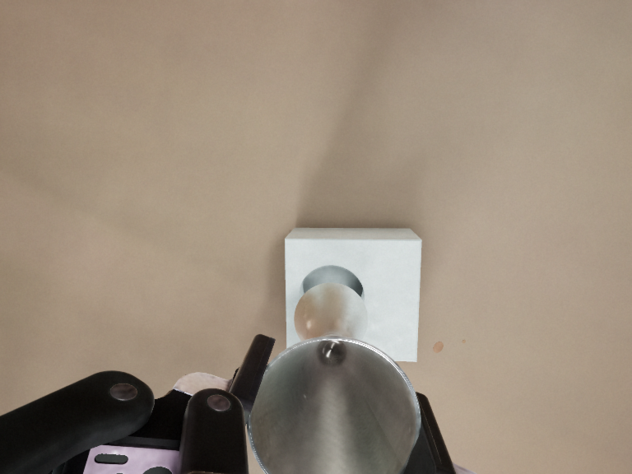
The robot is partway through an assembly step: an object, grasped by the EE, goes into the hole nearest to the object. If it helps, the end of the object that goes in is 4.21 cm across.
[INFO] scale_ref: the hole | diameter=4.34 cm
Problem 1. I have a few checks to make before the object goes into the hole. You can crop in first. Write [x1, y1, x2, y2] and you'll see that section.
[160, 144, 490, 474]
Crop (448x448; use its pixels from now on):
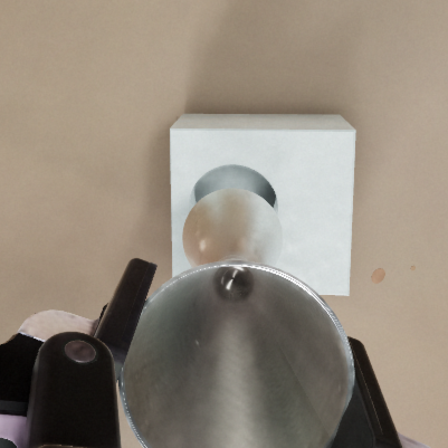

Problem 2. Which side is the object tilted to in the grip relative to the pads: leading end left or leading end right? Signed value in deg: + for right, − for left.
1.7

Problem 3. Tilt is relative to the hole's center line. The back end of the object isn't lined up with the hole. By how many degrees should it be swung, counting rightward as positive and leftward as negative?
-1.8°

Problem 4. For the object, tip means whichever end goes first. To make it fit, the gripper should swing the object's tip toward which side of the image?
Right

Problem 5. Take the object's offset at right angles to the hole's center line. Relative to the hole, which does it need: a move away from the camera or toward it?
toward

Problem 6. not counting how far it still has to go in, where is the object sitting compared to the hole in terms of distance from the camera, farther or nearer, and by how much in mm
farther, 1.1 mm

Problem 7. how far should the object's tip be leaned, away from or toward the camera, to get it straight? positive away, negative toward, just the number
-8.2°

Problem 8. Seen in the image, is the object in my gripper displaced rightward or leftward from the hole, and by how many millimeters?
Rightward, 1.4 mm
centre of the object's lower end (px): [232, 237]
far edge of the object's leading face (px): [226, 287]
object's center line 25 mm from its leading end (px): [232, 254]
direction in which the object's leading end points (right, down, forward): [0.03, -0.03, 1.00]
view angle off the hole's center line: 18.7 deg
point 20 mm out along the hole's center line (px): [231, 222]
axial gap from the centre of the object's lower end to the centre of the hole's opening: 3.51 cm
